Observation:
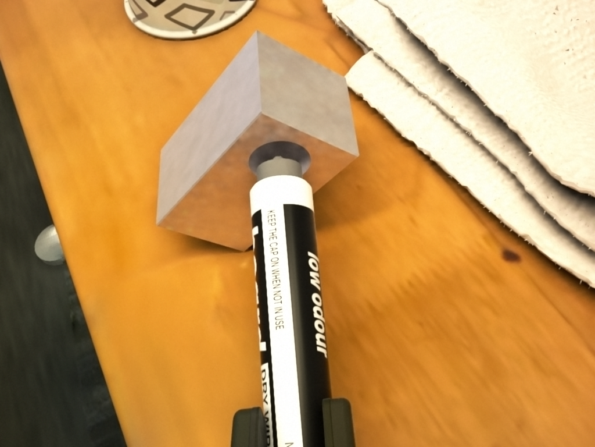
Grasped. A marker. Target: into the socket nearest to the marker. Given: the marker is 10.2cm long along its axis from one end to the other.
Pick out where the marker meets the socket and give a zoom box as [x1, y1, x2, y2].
[120, 80, 400, 360]
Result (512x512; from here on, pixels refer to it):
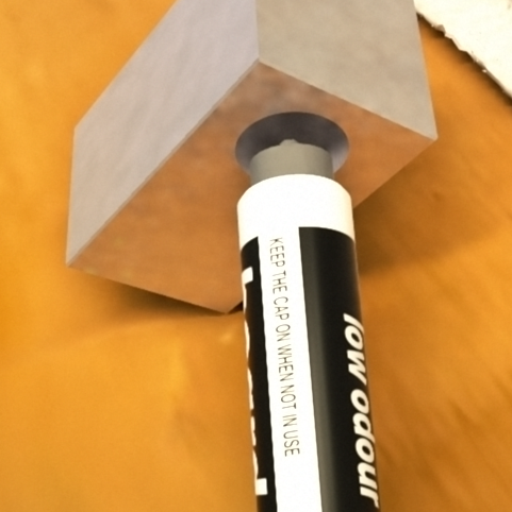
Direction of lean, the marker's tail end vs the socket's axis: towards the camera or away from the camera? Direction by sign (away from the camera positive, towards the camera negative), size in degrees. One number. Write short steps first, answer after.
If it were straight, the marker would be seen about 50° from end-on
It's seen about 61° from end-on
Its tail end leans 61 - 50 = 11° away from the camera, so its leading end points towards the camera
=> 11
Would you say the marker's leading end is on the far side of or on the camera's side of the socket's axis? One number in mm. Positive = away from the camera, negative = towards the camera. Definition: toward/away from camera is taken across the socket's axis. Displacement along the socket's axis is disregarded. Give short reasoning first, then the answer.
Leading end at (289, 140), socket at (292, 150)
Gap along the axis ≈ 0.4 mm
Pushed straight in, it lands at (289, 138)
Its miss has a component of 12.1 px towards the camera
Scale that way ≈ 3.88 px/mm
Offset = 12.1 / 3.88 = 3.1 mm
=> -3.1
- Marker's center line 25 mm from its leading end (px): (300, 283)
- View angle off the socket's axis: 51 deg
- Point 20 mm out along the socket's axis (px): (300, 251)
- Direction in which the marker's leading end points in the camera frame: [-0.08, -0.92, 0.38]
